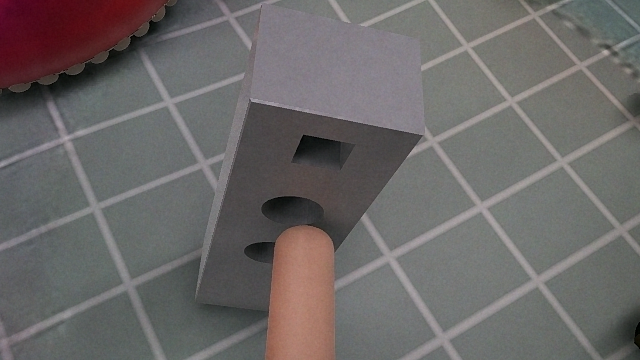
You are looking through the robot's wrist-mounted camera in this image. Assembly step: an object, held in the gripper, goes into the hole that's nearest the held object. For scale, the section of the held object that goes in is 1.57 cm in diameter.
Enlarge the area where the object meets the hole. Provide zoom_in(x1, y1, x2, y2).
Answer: zoom_in(150, 80, 430, 360)
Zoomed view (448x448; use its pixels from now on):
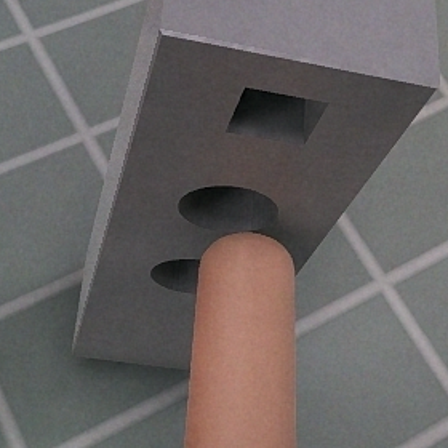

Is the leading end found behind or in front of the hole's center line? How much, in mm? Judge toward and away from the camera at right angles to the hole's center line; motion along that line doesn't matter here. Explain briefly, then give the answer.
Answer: Leading end at (247,254), hole at (228,210)
Gap along the axis ≈ 4.1 mm
Pushed straight in, it lands at (248,232)
Its miss has a component of 21.2 px away from the viewer
Scale that way ≈ 2.69 px/mm
Offset = 21.2 / 2.69 = 7.9 mm
=> Behind, 7.9 mm

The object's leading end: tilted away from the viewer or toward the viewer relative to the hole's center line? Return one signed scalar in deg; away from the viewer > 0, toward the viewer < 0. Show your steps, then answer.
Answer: If it were straight, the object would be seen about 65° from end-on
It's seen about 48° from end-on
Its rear end leans 65 - 48 = 17° toward the viewer, so its leading end points away from the viewer
=> 17

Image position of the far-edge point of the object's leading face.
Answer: (245,282)

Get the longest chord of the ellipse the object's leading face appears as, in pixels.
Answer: 84 px

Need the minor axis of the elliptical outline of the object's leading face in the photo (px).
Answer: 56 px

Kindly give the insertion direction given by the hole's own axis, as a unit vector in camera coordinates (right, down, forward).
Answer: [0.04, -0.86, 0.51]

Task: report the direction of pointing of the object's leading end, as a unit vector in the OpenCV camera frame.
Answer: [0.01, -0.67, 0.74]

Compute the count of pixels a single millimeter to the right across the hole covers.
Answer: 6.2

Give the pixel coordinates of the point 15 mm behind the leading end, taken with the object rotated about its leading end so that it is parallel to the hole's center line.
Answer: (242,340)

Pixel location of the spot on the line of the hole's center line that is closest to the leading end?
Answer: (226,233)
